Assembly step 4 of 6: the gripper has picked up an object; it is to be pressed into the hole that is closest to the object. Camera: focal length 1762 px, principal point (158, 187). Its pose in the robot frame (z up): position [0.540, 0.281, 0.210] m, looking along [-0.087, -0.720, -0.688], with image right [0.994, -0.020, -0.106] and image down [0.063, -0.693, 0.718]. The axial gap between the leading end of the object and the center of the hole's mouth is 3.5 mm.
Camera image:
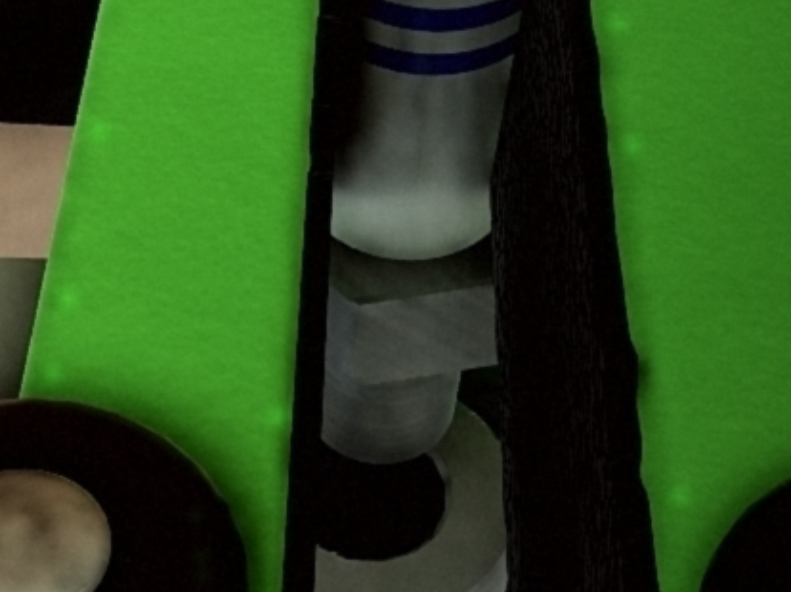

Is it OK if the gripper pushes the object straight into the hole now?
No. Tilt the object's rear end 8° farther from the camera, pivoting on its leading end. Move the object 4.7 mm closer to the camera. Then slide it straight in.

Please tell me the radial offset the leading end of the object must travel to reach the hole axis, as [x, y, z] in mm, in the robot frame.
[-0.5, 0.1, 4.7]

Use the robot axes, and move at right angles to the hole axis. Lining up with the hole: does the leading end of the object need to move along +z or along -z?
+z

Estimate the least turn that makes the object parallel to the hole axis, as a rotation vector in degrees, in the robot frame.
[-8, 0, 0]

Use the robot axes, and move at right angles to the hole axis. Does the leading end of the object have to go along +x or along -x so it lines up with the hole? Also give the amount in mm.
0.5 mm -x
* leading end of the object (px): (378, 399)
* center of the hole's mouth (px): (366, 489)
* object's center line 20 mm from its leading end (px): (398, 223)
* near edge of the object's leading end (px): (372, 466)
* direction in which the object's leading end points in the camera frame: [0.04, 0.60, 0.80]
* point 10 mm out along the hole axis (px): (375, 394)
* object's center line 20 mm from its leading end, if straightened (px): (397, 185)
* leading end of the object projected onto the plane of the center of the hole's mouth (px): (375, 432)
